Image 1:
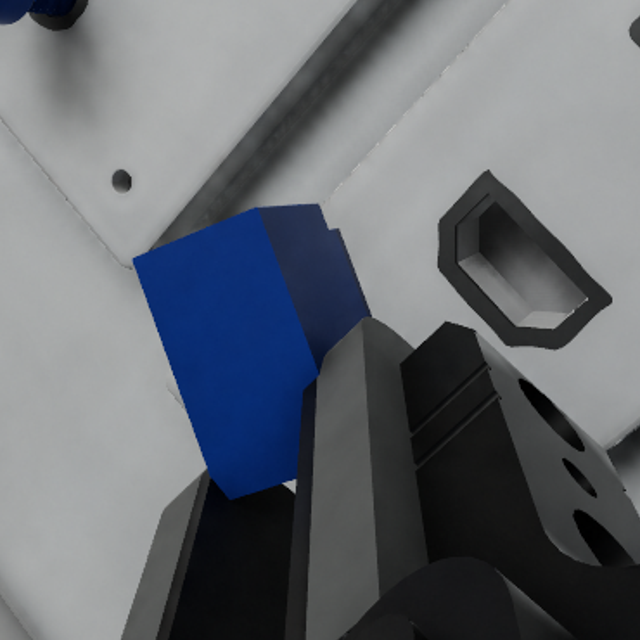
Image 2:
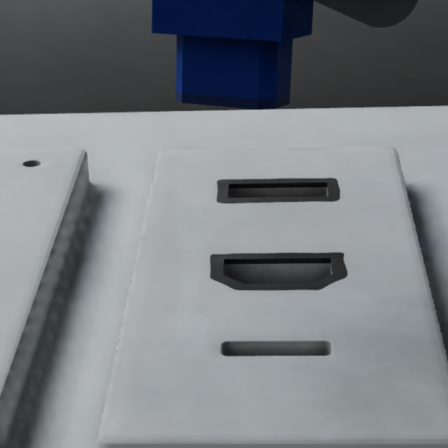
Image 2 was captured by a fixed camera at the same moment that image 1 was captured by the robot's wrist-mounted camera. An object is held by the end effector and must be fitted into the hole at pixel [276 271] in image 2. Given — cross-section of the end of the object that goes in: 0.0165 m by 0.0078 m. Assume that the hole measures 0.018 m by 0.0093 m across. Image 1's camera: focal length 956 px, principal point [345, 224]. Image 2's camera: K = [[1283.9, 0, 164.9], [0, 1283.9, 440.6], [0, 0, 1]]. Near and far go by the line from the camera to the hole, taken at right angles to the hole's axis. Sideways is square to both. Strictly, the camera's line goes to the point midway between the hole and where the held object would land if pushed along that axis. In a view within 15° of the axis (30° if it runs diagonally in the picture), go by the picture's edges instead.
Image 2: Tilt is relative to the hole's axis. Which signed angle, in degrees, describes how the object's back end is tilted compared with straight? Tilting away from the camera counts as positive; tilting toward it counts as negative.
+9.1°
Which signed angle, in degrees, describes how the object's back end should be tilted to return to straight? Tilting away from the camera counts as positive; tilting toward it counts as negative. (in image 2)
-9.1°
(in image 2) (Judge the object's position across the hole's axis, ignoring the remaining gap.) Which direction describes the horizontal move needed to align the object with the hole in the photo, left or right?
Right
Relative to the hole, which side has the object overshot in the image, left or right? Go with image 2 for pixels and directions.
Left
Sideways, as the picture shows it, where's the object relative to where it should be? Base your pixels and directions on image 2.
Too far left
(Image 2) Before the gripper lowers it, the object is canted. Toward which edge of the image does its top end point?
Right
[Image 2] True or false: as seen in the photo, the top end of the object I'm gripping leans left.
False
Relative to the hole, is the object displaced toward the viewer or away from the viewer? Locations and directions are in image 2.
Toward the viewer
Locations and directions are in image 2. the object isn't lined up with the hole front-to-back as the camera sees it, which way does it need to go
back, away from the camera
